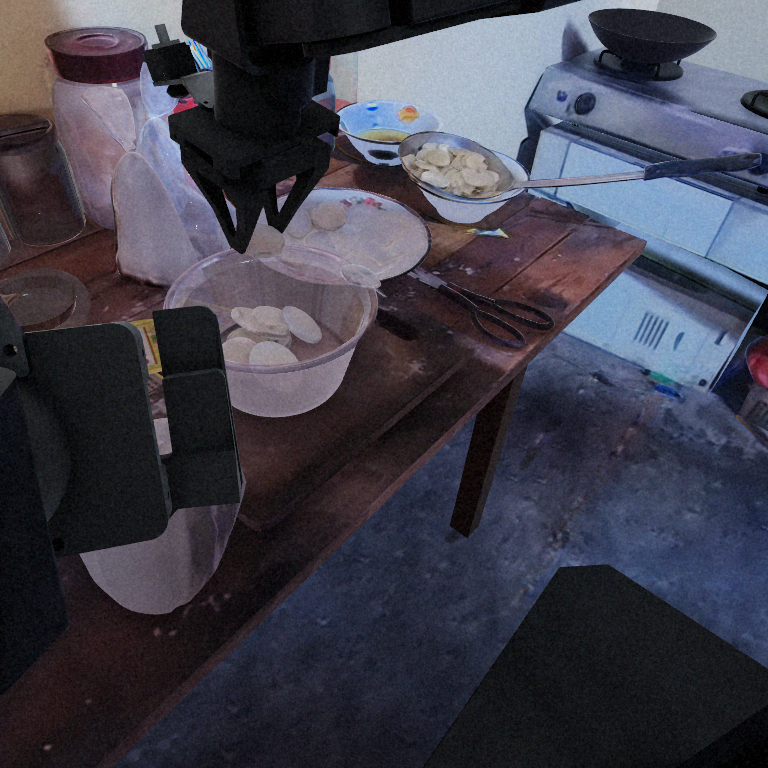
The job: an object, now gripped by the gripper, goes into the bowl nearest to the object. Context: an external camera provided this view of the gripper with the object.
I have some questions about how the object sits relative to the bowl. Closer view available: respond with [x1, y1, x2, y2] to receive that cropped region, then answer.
[60, 120, 420, 480]
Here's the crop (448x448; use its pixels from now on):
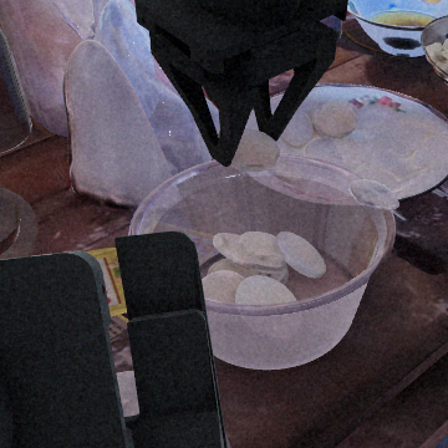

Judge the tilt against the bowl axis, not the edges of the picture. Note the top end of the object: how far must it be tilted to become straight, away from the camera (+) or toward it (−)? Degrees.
8°

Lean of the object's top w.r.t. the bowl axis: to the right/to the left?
right

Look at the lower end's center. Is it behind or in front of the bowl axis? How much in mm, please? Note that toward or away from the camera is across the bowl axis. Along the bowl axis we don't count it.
behind, 7.3 mm
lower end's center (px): (247, 152)
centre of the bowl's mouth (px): (264, 221)
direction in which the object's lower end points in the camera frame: [-0.23, 0.62, 0.75]
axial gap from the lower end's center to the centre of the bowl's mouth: 49.6 mm
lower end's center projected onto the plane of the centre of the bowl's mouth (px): (253, 215)
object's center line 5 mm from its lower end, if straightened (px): (246, 145)
